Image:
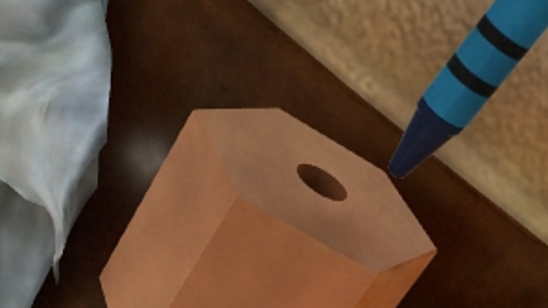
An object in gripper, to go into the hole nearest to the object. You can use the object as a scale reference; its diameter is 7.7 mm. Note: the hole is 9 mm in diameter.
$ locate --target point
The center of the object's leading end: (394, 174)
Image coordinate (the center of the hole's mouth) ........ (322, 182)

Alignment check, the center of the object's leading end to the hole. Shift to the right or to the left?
Left
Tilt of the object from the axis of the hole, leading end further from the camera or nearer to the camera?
Further
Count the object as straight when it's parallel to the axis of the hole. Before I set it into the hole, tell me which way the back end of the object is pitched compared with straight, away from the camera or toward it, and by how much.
Toward the camera by 4°
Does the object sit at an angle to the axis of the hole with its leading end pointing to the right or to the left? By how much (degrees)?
Left, 3°
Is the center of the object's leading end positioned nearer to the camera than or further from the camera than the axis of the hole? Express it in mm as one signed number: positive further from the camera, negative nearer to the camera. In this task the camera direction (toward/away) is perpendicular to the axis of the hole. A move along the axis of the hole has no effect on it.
-3.8
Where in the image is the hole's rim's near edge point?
(314, 191)
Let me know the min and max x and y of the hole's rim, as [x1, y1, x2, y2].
[296, 163, 347, 201]
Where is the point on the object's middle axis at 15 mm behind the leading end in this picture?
(455, 96)
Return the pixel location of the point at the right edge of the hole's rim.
(346, 198)
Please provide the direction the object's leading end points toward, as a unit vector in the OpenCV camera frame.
[-0.60, 0.68, 0.42]
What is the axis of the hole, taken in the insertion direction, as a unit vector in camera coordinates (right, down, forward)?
[-0.56, 0.74, 0.37]
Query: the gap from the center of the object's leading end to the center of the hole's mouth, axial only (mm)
9.0 mm
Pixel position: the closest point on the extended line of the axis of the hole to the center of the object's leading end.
(352, 135)
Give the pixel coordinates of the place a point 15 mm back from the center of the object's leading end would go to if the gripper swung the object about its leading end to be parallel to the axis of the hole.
(451, 90)
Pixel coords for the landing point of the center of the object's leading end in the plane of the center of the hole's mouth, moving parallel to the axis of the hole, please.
(361, 220)
